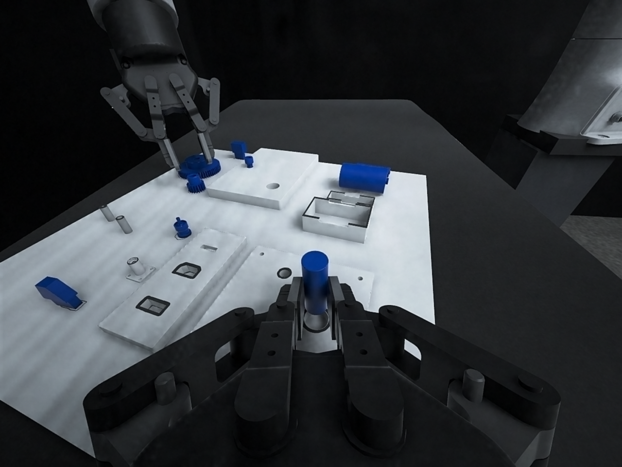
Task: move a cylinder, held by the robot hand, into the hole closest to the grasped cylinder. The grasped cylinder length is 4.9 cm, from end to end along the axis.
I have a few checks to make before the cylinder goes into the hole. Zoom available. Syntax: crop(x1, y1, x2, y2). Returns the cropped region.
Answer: crop(260, 240, 370, 350)
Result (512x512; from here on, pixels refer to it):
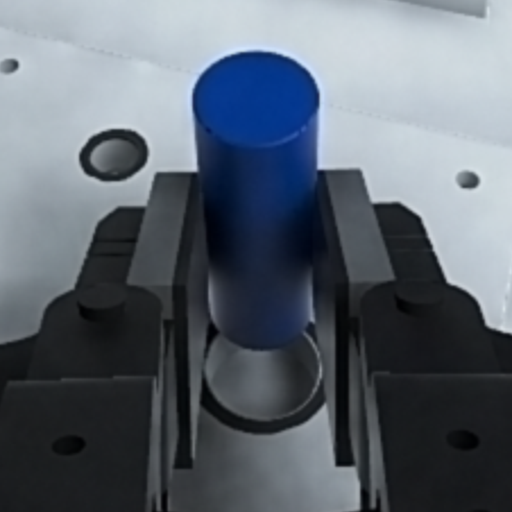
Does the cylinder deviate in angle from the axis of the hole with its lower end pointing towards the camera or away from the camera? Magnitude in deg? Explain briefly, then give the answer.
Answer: Lower end at (261, 304)
30 mm back along its center line: (258, 187)
If it were straight, that would be at (261, 177)
The difference has a component of 10.3 px towards the camera
At about 5.67 px/mm, that's 10.3 / 5.67 = 1.8 mm
Its top leans asin(1.8 / 30) = 3° that way, so its lower end points away from the camera
So: 3° away
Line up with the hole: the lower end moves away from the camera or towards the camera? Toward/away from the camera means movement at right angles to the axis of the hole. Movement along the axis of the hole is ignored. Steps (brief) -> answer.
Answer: Lower end at (261, 304), hole at (262, 366)
Gap along the axis ≈ 2.6 mm
Pushed straight in, it lands at (261, 314)
Its miss has a component of 51.7 px away from the camera
Scale that way ≈ 5.79 px/mm
Offset = 51.7 / 5.79 = 8.9 mm
So: towards
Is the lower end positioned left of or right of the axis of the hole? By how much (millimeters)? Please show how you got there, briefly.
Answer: Lower end at (261, 304), hole at (262, 366)
Gap along the axis ≈ 2.6 mm
Pushed straight in, it lands at (261, 314)
Its miss has a component of 1.1 px left
Scale that way ≈ 6.53 px/mm
Offset = 1.1 / 6.53 = 0.2 mm
So: 0.2 mm left
